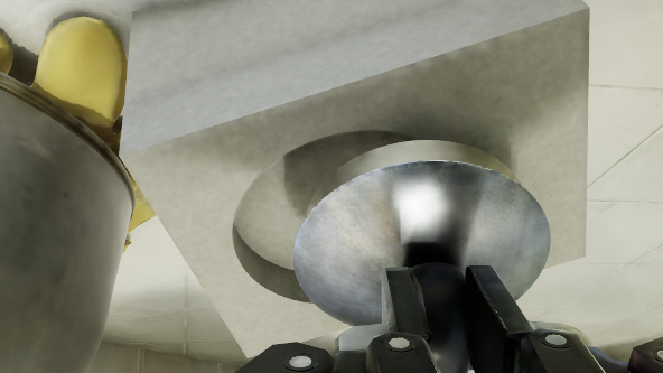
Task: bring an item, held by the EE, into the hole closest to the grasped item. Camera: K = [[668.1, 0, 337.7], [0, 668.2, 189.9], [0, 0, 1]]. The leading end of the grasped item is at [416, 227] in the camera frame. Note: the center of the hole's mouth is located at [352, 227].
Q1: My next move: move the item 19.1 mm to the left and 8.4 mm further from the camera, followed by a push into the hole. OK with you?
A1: Not yet. Swing the item's tail end 9° to the right, pivoting on its leading end. Then make that move, and slide it straight in.
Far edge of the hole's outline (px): [378, 296]
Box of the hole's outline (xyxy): [232, 130, 467, 304]
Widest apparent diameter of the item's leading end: 224 px
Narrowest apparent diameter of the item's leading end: 155 px
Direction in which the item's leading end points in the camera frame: [-0.02, -0.67, 0.74]

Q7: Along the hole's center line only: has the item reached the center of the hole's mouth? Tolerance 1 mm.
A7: No
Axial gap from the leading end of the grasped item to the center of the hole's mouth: 16.4 mm
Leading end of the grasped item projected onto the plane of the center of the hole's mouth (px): [402, 192]
